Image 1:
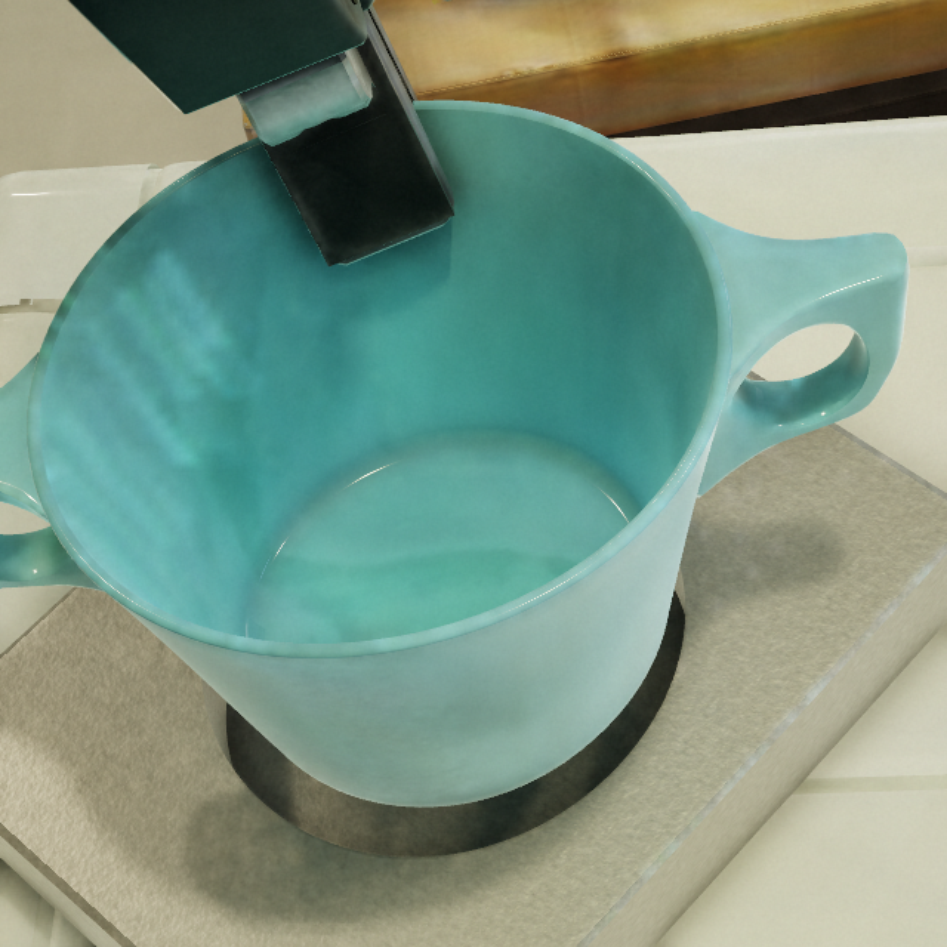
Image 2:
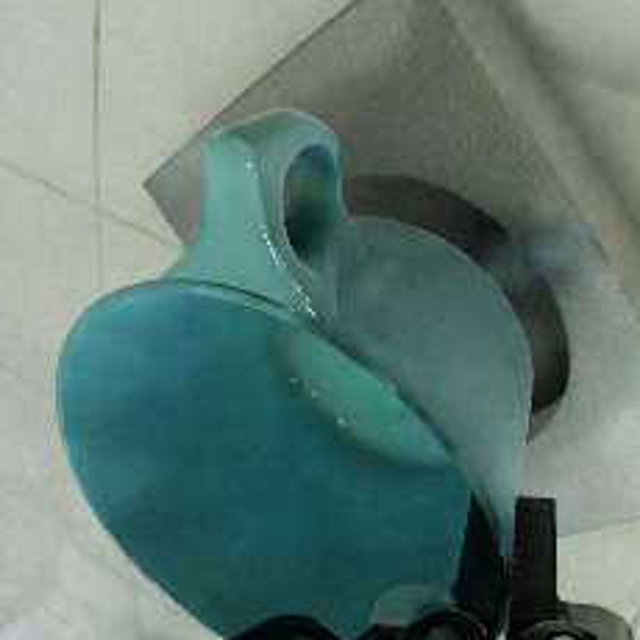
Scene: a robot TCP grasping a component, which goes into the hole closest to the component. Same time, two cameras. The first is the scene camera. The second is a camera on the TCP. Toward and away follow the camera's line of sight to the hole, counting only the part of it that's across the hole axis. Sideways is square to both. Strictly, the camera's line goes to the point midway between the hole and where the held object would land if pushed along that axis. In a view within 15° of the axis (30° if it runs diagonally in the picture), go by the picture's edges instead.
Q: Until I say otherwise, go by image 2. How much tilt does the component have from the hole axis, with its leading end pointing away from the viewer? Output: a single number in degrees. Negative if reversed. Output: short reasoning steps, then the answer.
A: If it were straight, the component would be seen about 43° from end-on
It's seen about 41° from end-on
Its rear end leans 43 - 41 = 2° toward the viewer, so its leading end points away from the viewer
Answer: 2

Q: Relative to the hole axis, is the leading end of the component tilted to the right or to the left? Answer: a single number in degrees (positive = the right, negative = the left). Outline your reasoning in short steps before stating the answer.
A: Leading end at (396,344)
50 mm back along its center line: (293,476)
If it were straight, that would be at (278,472)
The difference has a component of 14.4 px to the right
At about 5.1 px/mm, that's 14.4 / 5.1 = 2.8 mm
Its rear end leans asin(2.8 / 50) = 3° that way, so its leading end points to the left
Answer: -3

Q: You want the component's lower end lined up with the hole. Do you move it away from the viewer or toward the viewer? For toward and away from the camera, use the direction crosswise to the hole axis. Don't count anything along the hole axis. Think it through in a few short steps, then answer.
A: Image 2: leading end at (396,344), hole at (413,328)
Image 1: leading end at (457,621), hole at (442,628)
Let g be the gap along the axis, d the offset away from image 2's camera, and s the offset to the right in image 2
s ≈ -0.3 mm
In image 2 it looks 5.6 mm out along the axis: 0.67 g + 0.75 d = 5.6
In image 1 it looks 0.3 mm out along the axis: 0.53 g - 0.55 d + 0.65 s = 0.3
Solving: g = 4.5 mm, d = 3.4 mm
Answer: toward
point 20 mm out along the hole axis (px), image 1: (422,561)
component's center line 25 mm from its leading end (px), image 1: (430,526)
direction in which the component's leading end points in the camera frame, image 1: [0.15, 0.61, 0.78]
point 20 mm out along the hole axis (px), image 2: (372,372)
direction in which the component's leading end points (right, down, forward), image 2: [0.36, -0.51, 0.78]
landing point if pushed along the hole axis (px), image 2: (405,335)
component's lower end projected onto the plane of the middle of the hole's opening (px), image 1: (461,636)

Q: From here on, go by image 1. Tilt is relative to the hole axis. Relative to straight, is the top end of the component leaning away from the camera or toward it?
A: It leans 4 degrees away from the camera.

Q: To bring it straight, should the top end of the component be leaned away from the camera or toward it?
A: Lean it 4 degrees toward the camera.
